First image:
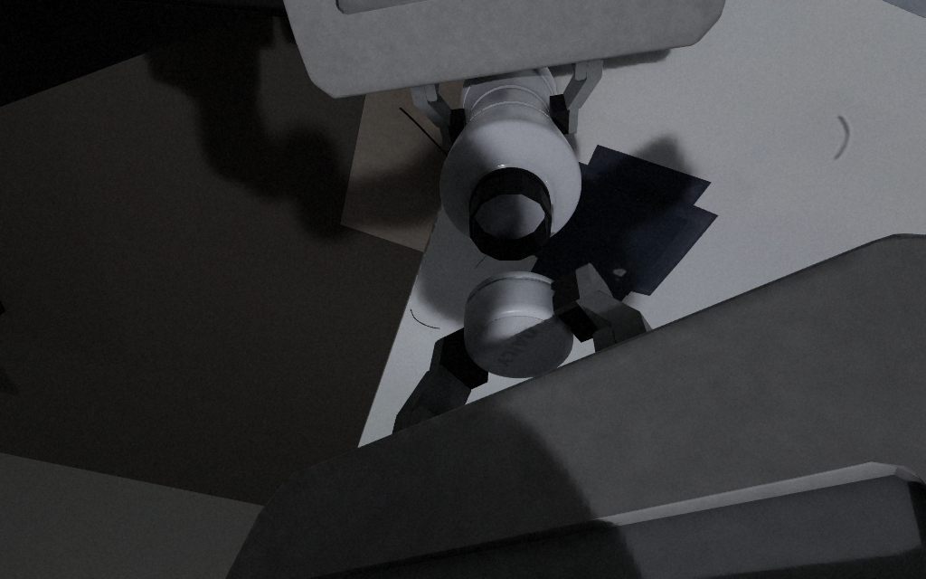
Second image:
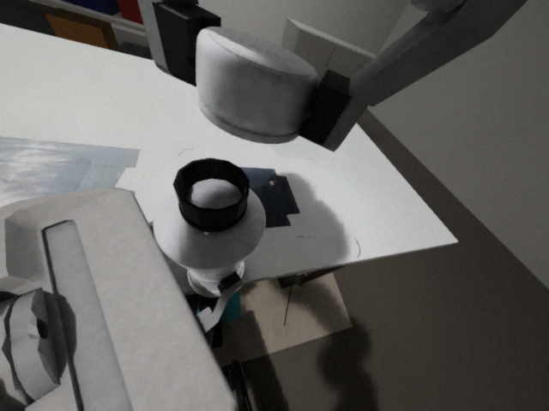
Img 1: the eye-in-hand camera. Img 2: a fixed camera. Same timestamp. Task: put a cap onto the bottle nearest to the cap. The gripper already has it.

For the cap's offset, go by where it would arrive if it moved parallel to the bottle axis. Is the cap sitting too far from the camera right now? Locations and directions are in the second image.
Yes
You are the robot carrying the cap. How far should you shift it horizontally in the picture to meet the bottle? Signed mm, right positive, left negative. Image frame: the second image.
-14.1 mm
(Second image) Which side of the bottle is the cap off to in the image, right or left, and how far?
Right, 14.1 mm
